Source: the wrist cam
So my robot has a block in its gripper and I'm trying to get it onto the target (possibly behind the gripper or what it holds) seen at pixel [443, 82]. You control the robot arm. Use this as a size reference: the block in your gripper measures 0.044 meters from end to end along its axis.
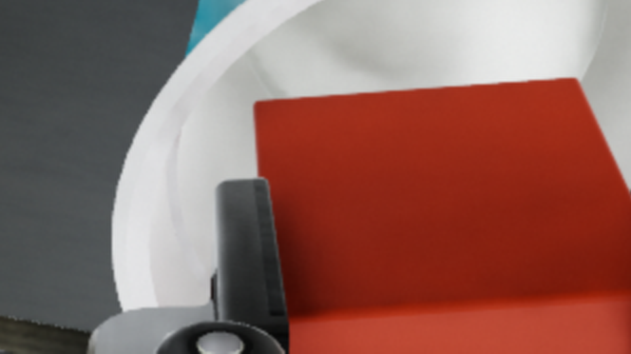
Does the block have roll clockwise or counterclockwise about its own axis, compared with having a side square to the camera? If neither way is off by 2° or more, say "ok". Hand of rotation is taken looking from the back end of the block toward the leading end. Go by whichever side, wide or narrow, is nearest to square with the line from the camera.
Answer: clockwise

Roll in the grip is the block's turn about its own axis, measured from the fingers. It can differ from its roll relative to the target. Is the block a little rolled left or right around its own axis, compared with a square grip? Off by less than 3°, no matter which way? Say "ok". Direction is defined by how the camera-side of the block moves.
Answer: left

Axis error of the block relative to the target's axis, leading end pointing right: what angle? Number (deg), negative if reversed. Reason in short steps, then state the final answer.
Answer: Leading end at [416, 216]
20 mm back along its center line: [438, 312]
If it were straight, that would be at [438, 314]
The difference has a component of 0.8 px right
At about 7.81 px/mm, that's 0.8 / 7.81 = 0.1 mm
Its back end leans asin(0.1 / 20) = 0° that way
Answer: 0
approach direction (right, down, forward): [-0.01, -0.48, 0.88]
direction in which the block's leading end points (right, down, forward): [-0.01, -0.46, 0.89]
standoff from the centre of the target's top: 31.6 mm
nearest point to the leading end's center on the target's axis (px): [479, 205]
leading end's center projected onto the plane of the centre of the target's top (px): [389, 92]
